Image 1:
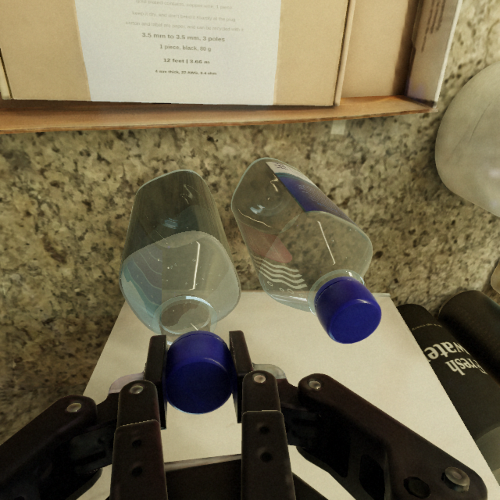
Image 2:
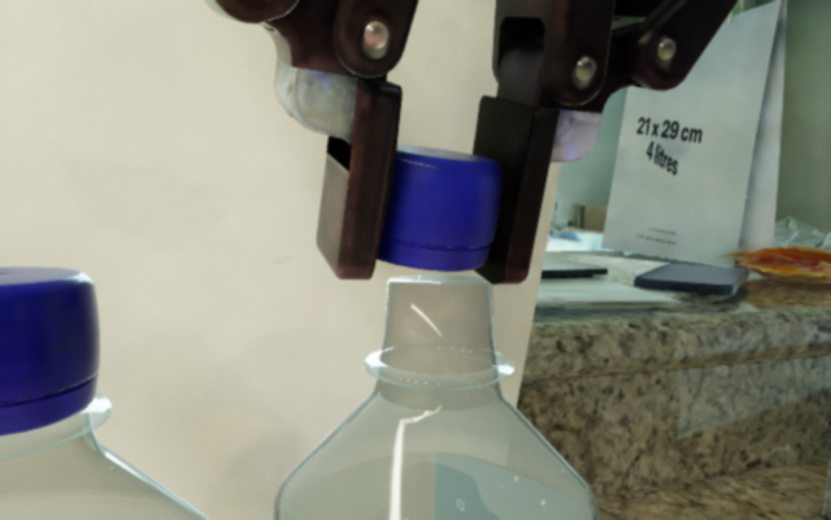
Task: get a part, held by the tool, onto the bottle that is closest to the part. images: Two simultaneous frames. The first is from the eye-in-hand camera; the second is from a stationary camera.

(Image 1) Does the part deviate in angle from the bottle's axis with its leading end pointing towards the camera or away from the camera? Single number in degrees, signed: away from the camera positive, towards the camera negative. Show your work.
If it were straight, the part would be seen about 45° from end-on
It's seen about 35° from end-on
Its tail end leans 45 - 35 = 10° towards the camera, so its leading end points away from the camera
Answer: 10
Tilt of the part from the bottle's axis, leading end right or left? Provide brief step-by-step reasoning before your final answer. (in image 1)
Leading end at (198, 356)
20 mm back along its center line: (199, 385)
If it were straight, that would be at (202, 391)
The difference has a component of 2.7 px left
At about 2.47 px/mm, that's 2.7 / 2.47 = 1.1 mm
Its tail end leans asin(1.1 / 20) = 3° that way, so its leading end points right
Answer: Right
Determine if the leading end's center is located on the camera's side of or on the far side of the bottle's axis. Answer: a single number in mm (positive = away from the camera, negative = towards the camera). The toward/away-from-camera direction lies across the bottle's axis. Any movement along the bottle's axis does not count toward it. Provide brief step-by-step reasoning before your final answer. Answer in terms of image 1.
Image 1: leading end at (198, 356), bottle at (187, 348)
Image 2: leading end at (420, 253), bottle at (440, 280)
Let g be the gap along the axis, d the offset away from image 1's camera, and s the offset to the right in image 1
s ≈ 4.9 mm
In image 1 it looks 4.3 mm out along the axis: 0.69 g + 0.72 d - 0.01 s = 4.3
In image 2 it looks 5.8 mm out along the axis: 0.99 g + 0.12 d - 0.06 s = 5.8
Solving: g = 6.1 mm, d = 0.2 mm
Answer: 0.2
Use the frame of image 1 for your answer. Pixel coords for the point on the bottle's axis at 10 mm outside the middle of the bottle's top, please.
(188, 363)
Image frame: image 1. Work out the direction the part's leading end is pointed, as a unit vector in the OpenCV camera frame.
[-0.14, -0.33, 0.93]
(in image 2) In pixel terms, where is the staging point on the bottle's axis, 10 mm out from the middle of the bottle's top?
(441, 235)
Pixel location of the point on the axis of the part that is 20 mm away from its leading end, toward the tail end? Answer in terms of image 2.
(433, 160)
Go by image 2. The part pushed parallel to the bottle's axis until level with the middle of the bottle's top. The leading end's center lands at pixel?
(419, 281)
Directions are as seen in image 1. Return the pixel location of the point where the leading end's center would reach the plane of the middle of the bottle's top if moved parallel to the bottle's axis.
(197, 347)
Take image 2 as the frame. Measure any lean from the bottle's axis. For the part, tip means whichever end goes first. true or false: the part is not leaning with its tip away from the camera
false
